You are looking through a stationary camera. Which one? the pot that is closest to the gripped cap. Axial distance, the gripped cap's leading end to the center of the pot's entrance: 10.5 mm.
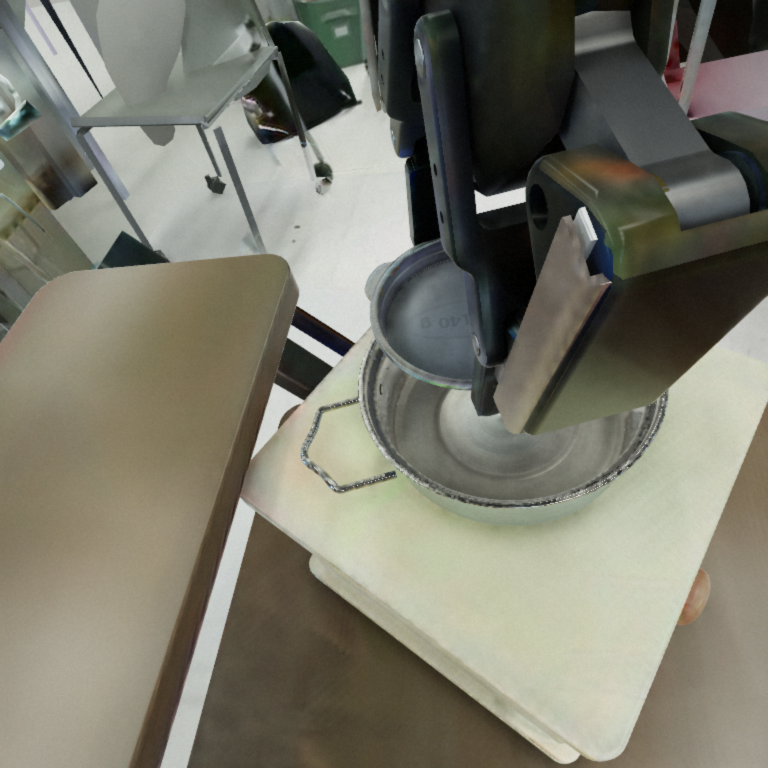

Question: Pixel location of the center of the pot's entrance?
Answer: (503, 368)
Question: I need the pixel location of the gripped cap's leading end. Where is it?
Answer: (470, 318)
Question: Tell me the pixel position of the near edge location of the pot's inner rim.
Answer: (513, 503)
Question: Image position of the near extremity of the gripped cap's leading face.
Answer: (472, 391)
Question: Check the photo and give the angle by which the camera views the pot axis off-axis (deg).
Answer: 38
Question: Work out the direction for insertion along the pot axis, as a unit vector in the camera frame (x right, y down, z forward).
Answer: [0.19, 0.60, 0.78]
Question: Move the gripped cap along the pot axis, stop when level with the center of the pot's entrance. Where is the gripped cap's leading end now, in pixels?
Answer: (472, 338)
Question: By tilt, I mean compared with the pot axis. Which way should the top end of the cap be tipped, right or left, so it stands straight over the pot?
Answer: It should be tipped left.
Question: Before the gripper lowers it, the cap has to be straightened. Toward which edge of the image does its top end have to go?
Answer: Left
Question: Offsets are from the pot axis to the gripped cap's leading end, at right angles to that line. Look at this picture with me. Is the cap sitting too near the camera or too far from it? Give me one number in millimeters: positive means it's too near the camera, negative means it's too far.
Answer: -14.2 mm
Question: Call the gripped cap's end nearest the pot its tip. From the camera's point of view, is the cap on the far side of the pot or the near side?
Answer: The far side
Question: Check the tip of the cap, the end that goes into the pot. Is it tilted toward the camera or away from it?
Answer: Away from it
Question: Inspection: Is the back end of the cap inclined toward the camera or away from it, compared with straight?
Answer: The back end is inclined 4° toward the camera.
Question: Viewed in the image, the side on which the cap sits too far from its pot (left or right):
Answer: Left
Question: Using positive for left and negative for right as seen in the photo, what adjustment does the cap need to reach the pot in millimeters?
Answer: -10.0 mm
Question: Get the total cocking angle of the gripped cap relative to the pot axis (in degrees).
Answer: 5
